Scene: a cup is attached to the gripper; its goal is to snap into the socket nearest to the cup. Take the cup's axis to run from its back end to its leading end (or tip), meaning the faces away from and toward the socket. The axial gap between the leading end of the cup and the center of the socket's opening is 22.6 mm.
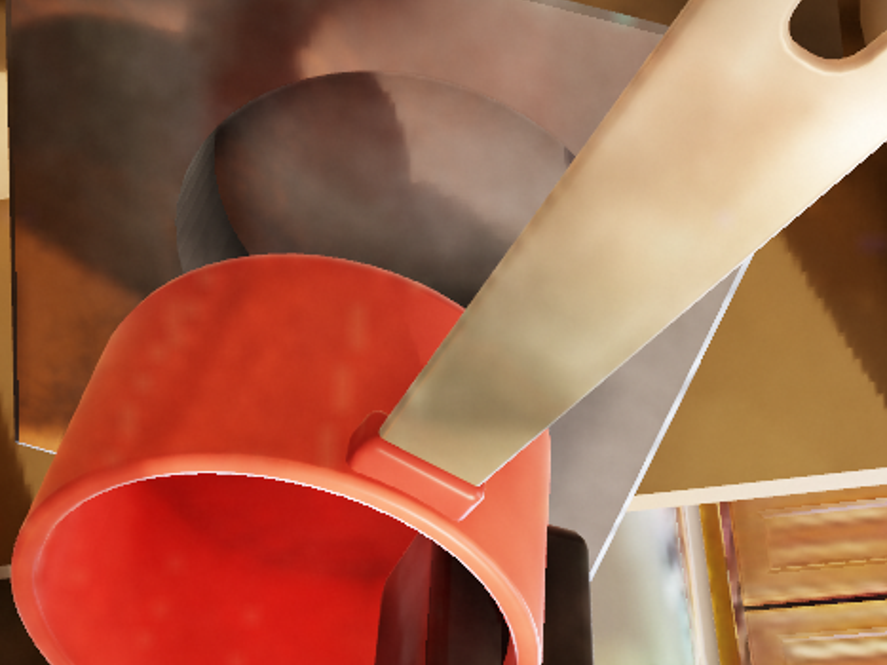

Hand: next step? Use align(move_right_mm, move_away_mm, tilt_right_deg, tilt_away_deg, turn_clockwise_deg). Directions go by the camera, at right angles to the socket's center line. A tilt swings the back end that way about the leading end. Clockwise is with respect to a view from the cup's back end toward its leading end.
align(2.9, -4.6, -3, 1, 0)
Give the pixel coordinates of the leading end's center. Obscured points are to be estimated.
(323,416)
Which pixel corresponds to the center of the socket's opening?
(395,271)
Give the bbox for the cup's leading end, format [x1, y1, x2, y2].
[115, 246, 542, 554]
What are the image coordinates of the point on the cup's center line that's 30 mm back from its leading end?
(270,633)
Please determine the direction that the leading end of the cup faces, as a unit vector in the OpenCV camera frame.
[0.17, -0.66, 0.73]
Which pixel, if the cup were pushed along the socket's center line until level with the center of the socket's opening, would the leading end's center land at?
(364,290)
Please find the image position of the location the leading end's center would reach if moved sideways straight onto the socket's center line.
(356,397)
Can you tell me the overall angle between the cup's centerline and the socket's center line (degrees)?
3.3°
